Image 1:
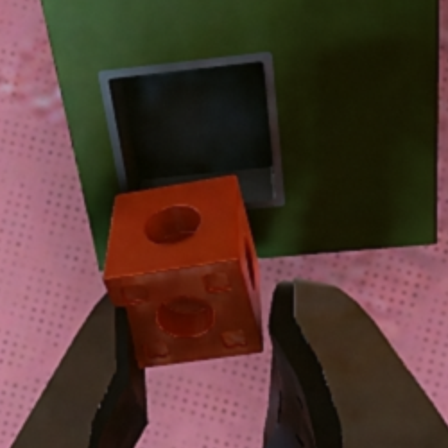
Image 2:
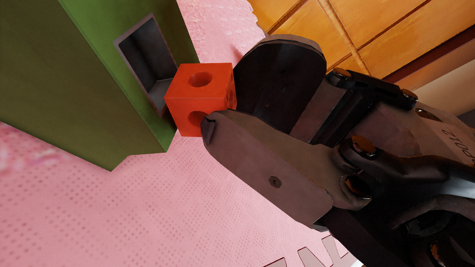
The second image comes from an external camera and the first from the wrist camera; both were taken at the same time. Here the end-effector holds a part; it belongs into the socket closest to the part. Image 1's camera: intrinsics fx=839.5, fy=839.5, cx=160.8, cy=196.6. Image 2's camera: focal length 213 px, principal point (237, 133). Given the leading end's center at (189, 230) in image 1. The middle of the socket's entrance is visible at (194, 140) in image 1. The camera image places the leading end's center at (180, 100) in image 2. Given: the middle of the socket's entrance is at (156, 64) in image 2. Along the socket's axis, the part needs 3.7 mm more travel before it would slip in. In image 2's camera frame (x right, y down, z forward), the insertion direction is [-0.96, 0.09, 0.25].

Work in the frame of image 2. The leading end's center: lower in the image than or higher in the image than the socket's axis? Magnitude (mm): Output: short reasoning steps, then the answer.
Leading end at (180, 100), socket at (156, 64)
Gap along the axis ≈ 3.7 mm
Pushed straight in, it lands at (172, 101)
Its miss has a component of 39.4 px toward the bottom of the picture
Scale that way ≈ 2.84 px/mm
Offset = 39.4 / 2.84 = 13.9 mm
So: lower, 13.9 mm

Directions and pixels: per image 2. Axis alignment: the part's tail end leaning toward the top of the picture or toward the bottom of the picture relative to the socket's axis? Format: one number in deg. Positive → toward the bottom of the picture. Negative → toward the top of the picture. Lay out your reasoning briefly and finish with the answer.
Leading end at (180, 100)
10 mm back along its center line: (206, 100)
If it were straight, that would be at (205, 97)
The difference has a component of 3.9 px toward the bottom of the picture
At about 2.72 px/mm, that's 3.9 / 2.72 = 1.4 mm
Its tail end leans asin(1.4 / 10) = 8° that way, so its leading end points toward the top of the picture
So: 8

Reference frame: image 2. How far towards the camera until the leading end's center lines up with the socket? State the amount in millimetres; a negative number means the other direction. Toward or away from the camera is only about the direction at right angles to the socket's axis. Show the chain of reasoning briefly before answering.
Image 2: leading end at (180, 100), socket at (156, 64)
Image 1: leading end at (189, 230), socket at (194, 140)
Let g be the gap along the axis, d the offset away from image 2's camera, and s the offset downward in image 2
s ≈ 13.9 mm
In image 2 it looks 4.6 mm out along the axis: 0.85 g + 0.52 d - 0.05 s = 4.6
In image 1 it looks 0.4 mm across the axis (right is positive): 0.97 d - 0.26 s = 0.4
Solving: g = 3.7 mm, d = 4.1 mm
So: 4.1

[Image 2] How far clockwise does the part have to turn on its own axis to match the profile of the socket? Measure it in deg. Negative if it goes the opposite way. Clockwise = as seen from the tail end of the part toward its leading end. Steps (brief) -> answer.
Across its leading end, its midline runs from (172, 79) to (187, 118)
Matched to the socket, that would run from (173, 77) to (187, 120)
So it's rolled about 6° anticlockwise
So: 6

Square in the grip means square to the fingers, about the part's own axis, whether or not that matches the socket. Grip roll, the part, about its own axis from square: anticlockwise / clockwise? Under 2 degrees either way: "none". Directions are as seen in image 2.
anticlockwise

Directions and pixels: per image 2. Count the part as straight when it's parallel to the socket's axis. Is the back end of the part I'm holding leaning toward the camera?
No.

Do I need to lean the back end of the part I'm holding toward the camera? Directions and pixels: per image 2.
Yes.

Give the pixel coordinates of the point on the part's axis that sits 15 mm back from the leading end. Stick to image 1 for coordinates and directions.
(186, 295)

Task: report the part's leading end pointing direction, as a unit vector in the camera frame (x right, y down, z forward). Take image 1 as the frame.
[0.05, -0.62, 0.78]

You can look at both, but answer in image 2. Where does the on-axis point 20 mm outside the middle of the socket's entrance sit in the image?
(209, 54)

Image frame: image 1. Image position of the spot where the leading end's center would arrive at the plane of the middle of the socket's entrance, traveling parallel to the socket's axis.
(189, 218)
